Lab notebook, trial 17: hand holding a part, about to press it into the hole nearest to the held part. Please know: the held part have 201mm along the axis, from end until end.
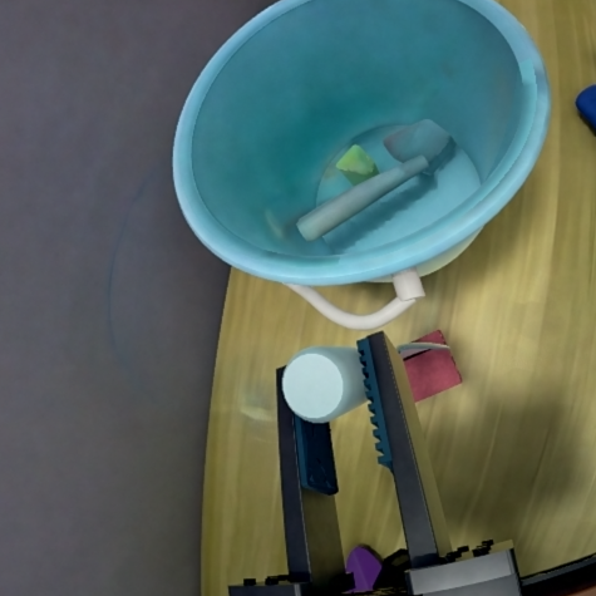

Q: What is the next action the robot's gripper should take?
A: Swing the part's tail end 2° toward the bottom of the picture, pivoting on its leading end. Move the part 1.6 mm to the left and 0.7 mm toward the bottom of the picture. Then guide it straight in.
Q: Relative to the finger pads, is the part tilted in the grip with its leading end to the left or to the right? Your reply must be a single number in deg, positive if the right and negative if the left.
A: 0
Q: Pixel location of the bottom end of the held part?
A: (406, 355)
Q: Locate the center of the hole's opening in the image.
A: (406, 355)
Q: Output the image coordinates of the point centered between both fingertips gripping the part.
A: (341, 366)
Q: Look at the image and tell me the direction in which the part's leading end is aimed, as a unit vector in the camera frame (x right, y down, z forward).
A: [0.28, 0.00, 0.96]
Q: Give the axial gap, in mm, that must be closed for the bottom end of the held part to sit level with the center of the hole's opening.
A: Hard to tell when looking along the axis: about 0 to 23 mm. A look from the side would settle it.
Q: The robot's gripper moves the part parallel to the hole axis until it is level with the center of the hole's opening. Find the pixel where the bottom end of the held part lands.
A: (408, 355)
